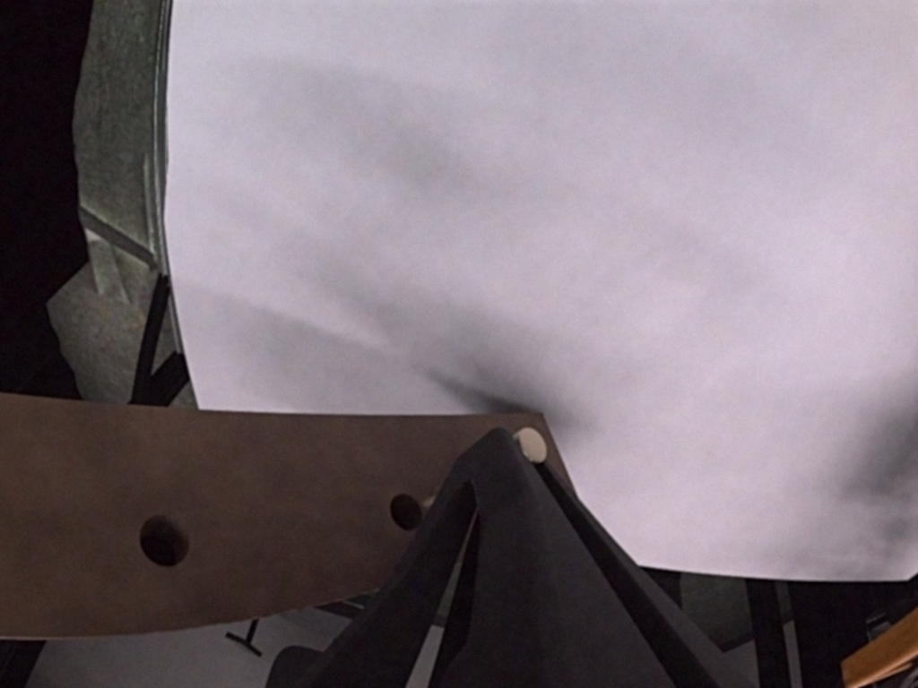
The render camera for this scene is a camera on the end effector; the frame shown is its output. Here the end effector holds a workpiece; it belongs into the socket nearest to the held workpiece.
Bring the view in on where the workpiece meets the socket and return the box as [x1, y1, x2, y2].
[360, 450, 460, 550]
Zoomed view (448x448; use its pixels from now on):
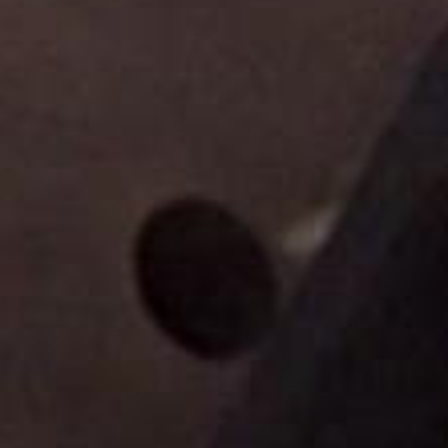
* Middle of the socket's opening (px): (206, 278)
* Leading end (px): (306, 226)
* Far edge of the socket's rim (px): (266, 249)
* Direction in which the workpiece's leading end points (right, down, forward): [-0.59, 0.53, 0.61]
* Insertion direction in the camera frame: [-0.65, 0.54, 0.54]
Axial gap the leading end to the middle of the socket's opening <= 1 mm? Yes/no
No
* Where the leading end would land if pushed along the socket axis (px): (210, 272)
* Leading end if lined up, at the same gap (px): (303, 231)
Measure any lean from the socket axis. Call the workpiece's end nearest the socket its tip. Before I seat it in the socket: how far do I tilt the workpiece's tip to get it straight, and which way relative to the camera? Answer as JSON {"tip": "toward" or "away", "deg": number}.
{"tip": "toward", "deg": 5}
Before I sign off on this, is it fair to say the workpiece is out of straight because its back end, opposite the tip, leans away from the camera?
No
